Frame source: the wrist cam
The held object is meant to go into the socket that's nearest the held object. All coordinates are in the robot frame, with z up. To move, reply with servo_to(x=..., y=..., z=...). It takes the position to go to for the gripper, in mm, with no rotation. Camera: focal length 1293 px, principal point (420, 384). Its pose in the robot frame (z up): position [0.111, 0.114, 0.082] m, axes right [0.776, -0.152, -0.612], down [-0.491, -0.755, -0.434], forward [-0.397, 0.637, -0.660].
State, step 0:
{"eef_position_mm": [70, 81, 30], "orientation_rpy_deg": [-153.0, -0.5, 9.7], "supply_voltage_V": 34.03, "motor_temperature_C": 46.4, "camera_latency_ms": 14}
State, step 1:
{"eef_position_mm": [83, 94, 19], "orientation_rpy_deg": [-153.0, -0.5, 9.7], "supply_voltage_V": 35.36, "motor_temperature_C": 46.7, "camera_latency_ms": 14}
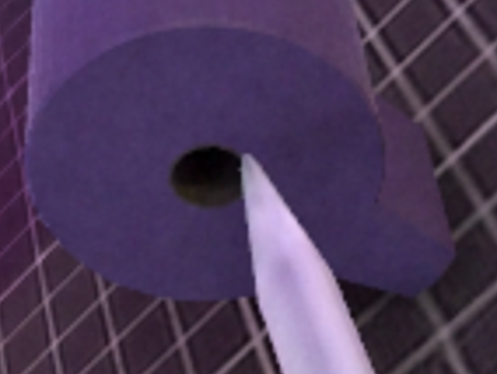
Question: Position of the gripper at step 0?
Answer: [70, 81, 30]
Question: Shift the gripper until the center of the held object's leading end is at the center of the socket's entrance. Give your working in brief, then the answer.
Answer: Now at [83, 94, 19]
Move by [-4, 1, 0]
x: 83 - 4 = 79
y: 94 + 1 = 95
z: 19 + 0 = 19
Answer: servo_to(x=79, y=95, z=19)
